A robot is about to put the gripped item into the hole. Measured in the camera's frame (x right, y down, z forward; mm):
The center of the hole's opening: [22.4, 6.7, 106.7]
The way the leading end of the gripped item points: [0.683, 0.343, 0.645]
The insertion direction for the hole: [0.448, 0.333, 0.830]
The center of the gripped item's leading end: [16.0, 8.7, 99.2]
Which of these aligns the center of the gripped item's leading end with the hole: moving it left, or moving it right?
right

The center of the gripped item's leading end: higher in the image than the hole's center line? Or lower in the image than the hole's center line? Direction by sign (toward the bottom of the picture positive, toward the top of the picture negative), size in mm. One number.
4.6

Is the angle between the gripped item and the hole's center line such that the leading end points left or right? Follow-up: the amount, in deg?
right, 17°
